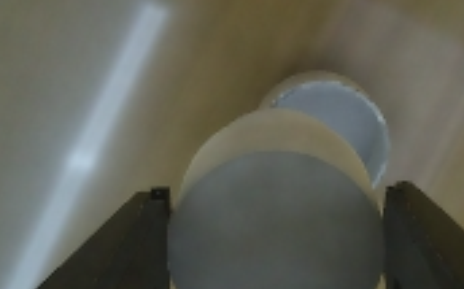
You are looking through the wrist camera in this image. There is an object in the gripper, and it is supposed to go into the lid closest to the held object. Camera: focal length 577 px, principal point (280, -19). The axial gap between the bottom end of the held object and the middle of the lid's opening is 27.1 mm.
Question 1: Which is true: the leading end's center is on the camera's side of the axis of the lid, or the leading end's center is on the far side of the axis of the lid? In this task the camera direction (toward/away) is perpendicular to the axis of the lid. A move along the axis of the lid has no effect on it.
camera's side

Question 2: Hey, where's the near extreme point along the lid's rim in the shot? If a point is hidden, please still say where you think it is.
(305, 88)

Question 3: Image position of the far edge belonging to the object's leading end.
(296, 247)

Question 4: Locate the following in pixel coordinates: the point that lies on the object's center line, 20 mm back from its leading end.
(276, 240)

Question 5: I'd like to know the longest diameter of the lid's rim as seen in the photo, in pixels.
129 px

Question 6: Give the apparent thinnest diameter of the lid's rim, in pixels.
122 px

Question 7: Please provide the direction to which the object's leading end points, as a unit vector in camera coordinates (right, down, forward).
[0.00, -0.13, 0.99]

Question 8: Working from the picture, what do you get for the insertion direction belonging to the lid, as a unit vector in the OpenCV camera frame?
[-0.08, -0.09, 0.99]

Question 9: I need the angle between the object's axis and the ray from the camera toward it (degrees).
26°

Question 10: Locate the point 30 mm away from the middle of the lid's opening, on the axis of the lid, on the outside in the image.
(344, 209)

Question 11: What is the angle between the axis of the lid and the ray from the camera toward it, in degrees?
23°

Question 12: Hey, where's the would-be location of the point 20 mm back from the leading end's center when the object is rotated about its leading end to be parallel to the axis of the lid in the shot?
(285, 235)

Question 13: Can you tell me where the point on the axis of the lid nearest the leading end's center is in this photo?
(342, 201)

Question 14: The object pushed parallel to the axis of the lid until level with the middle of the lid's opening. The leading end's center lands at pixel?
(269, 131)
